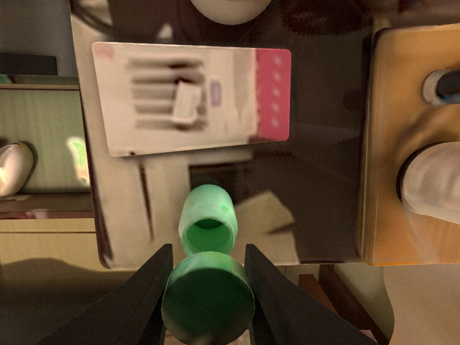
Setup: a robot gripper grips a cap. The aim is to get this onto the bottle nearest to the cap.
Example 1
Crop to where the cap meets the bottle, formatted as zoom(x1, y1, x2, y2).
zoom(110, 145, 310, 345)
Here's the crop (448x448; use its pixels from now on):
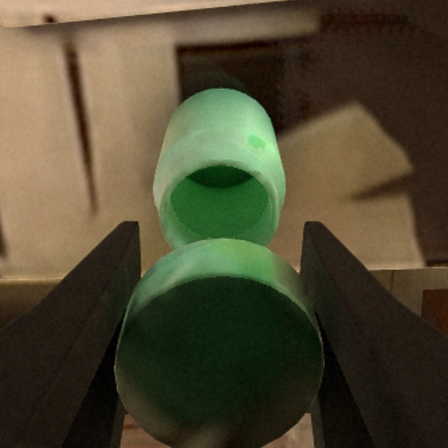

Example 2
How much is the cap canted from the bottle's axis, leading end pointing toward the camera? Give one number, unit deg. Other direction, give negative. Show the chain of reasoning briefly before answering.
Leading end at x=220, y=322
10 mm back along its center line: x=220, y=366
If it were straight, that would be at x=220, y=366
The difference has a component of 0.4 px toward the camera
At about 6.14 px/mm, that's 0.4 / 6.14 = 0.1 mm
Its rear end leans asin(0.1 / 10) = 1° that way, so its leading end points away from the camera
Answer: -1

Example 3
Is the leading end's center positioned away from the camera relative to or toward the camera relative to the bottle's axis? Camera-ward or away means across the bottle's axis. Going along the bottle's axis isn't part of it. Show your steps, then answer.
Leading end at x=220, y=322, bottle at x=219, y=216
Gap along the axis ≈ 32.0 mm
Pushed straight on, it lands at x=220, y=225
Its miss has a component of 9.4 px away from the camera
Scale that way ≈ 4.47 px/mm
Offset = 9.4 / 4.47 = 2.1 mm
Answer: Away

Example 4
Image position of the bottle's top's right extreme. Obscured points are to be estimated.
x=280, y=215

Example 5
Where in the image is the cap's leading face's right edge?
x=314, y=319
